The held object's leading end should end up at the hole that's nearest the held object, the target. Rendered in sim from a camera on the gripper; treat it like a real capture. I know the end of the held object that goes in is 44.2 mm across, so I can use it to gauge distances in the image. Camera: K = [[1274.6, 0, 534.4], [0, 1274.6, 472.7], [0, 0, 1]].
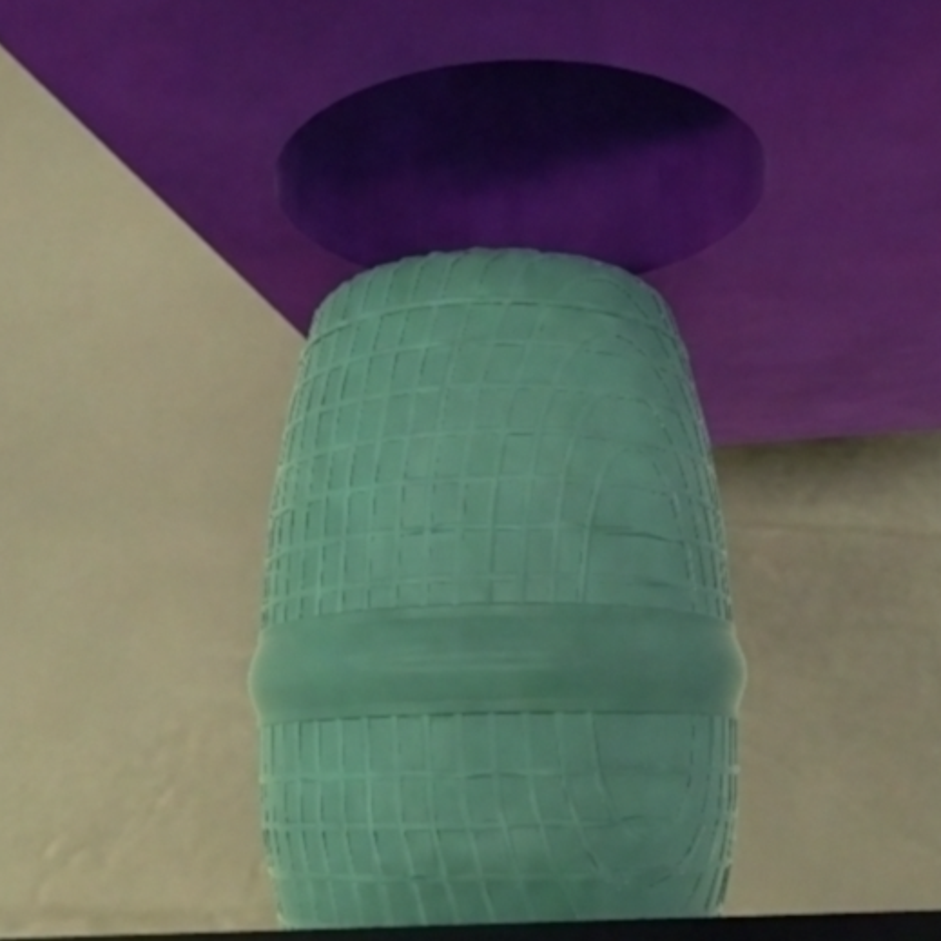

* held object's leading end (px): (494, 302)
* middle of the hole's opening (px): (521, 196)
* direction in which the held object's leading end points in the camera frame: [-0.02, -0.97, 0.24]
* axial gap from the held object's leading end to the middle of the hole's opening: 8.6 mm
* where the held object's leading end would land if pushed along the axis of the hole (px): (492, 224)
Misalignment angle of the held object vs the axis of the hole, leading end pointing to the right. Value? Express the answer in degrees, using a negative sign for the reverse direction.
0
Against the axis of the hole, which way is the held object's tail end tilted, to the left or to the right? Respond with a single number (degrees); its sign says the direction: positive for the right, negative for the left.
0
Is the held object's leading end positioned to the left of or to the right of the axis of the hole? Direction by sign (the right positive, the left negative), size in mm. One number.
-3.0
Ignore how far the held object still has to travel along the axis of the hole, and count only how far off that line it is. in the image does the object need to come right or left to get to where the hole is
right
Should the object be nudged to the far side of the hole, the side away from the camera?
No
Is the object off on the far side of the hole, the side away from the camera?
Yes
